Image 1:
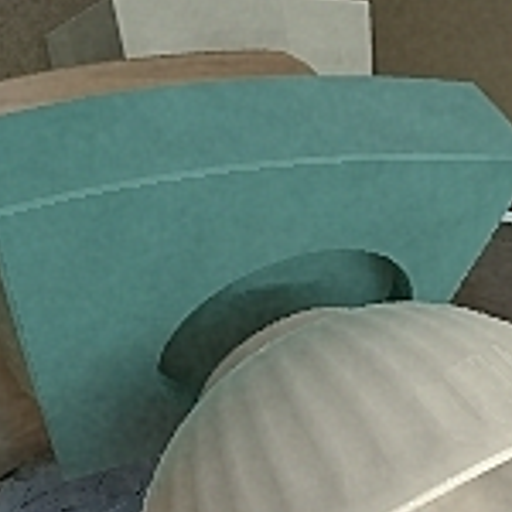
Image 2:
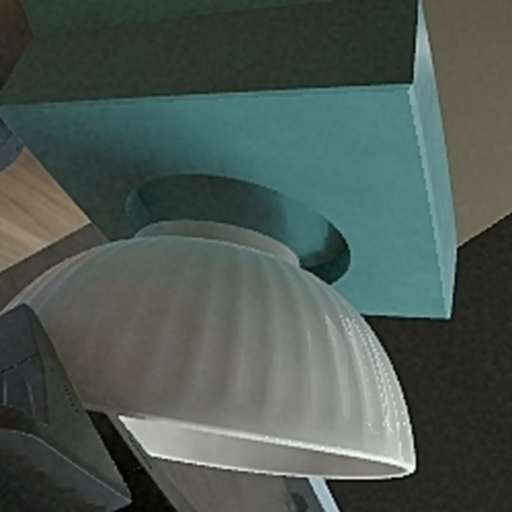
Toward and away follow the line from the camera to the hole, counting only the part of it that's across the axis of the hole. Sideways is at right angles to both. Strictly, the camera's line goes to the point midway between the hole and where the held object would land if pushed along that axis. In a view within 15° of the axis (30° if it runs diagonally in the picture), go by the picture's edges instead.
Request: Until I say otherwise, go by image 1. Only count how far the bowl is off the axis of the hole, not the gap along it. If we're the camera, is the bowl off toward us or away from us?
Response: away from us
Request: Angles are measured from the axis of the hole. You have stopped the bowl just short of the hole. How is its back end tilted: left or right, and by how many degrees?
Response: Right, 7°
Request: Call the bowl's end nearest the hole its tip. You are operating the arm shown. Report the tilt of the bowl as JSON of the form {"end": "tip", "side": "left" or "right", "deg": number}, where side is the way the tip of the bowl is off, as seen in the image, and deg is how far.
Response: {"end": "tip", "side": "left", "deg": 7}
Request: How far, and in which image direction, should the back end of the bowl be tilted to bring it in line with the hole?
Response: 7° to the left
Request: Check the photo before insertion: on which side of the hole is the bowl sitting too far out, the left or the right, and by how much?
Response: The left, 4.7 mm
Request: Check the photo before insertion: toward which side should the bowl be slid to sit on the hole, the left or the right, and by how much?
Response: The right, 4.7 mm
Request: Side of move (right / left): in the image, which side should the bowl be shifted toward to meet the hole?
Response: Right
